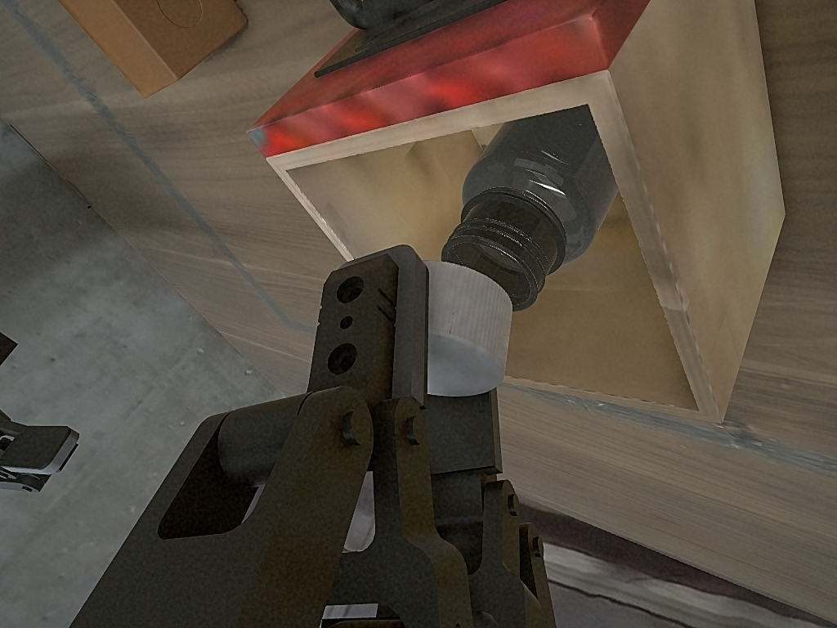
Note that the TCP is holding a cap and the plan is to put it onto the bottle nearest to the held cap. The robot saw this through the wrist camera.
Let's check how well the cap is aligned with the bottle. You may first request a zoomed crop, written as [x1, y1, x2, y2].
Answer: [200, 0, 650, 450]
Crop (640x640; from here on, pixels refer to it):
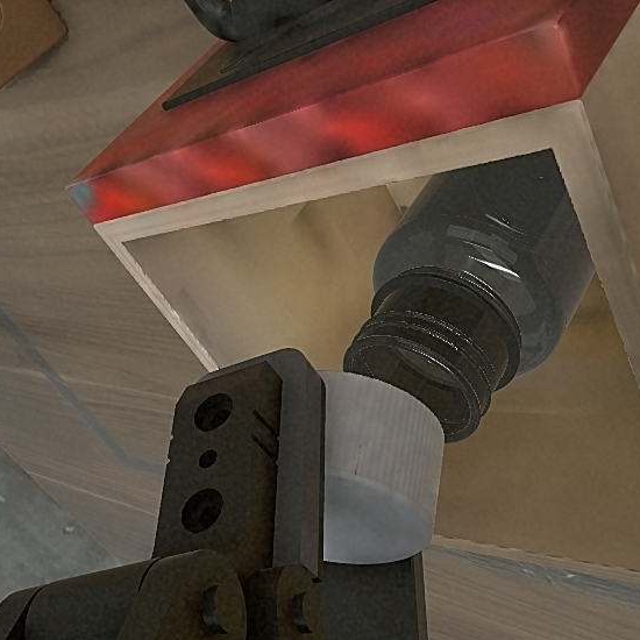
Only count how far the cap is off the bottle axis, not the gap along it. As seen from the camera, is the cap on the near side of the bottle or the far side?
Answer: near
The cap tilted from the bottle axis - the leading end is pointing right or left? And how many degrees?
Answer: Left, 19°
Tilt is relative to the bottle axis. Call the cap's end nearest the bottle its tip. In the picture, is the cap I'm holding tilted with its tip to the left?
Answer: Yes
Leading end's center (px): (341, 429)
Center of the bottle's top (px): (407, 395)
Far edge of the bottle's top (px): (385, 427)
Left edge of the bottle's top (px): (342, 355)
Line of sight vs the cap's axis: 60°
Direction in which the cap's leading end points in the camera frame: [0.18, -0.86, 0.48]
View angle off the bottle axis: 57°
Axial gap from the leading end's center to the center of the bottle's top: 25.5 mm
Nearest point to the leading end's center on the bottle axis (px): (351, 487)
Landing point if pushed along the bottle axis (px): (404, 332)
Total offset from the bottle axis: 20.0 mm
